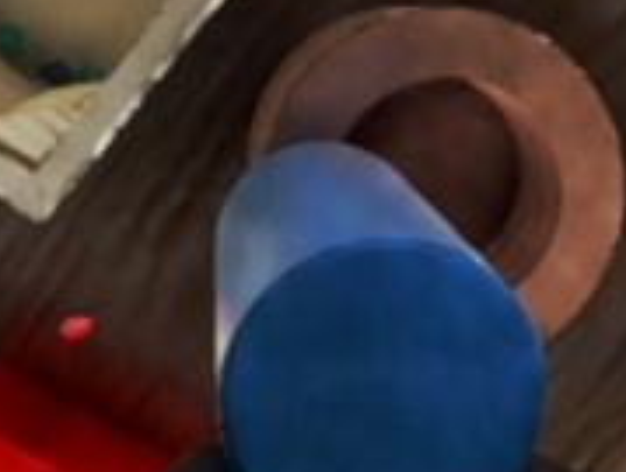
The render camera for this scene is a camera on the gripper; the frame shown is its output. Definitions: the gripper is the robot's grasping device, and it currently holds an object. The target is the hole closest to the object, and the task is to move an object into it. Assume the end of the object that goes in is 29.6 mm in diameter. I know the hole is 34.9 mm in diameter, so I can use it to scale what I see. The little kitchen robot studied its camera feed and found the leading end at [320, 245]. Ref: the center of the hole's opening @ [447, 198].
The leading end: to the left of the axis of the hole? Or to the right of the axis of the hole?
Left
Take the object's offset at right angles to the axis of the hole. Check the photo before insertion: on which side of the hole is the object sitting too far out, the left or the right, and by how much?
The left, 18.6 mm
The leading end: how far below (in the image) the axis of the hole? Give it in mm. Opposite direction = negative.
6.0
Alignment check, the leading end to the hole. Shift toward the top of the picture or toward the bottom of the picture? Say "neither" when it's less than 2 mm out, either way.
Up
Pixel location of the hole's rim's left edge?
[327, 198]
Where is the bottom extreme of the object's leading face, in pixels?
[319, 345]
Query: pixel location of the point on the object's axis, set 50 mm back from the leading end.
[372, 364]
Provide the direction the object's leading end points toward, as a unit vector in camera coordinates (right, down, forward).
[-0.06, -0.32, 0.95]
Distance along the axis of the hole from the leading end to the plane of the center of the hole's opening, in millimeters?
3.6 mm
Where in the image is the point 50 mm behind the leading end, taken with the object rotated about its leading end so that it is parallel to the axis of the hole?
[369, 358]
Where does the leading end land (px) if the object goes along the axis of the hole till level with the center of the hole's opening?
[318, 239]
